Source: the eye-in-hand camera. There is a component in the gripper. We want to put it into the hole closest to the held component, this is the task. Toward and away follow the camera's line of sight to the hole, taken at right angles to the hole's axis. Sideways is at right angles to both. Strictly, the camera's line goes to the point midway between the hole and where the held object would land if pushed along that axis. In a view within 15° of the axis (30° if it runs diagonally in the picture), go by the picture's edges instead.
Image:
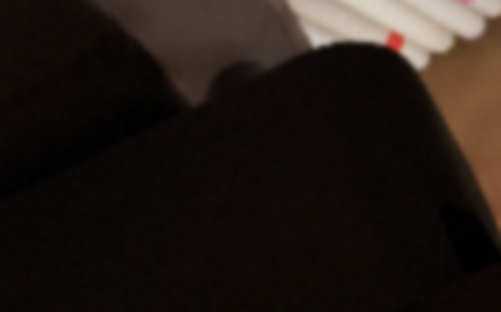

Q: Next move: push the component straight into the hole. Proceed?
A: Not yet. Tilt the component's back end 4° toward the bottom of the picture, pivoting on its leading end. Shift the component 0.006 m toward the top of the picture and 0.005 m nearer to the camera. Then slide it straight in.
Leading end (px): (156, 97)
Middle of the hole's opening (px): (245, 104)
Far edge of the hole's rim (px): (209, 85)
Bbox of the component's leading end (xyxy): [127, 68, 185, 127]
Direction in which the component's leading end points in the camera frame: [0.29, 0.31, 0.91]
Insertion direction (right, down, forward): [0.36, 0.25, 0.90]
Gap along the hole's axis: 0.020 m
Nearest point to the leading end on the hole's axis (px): (197, 76)
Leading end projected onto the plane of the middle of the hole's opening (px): (206, 123)
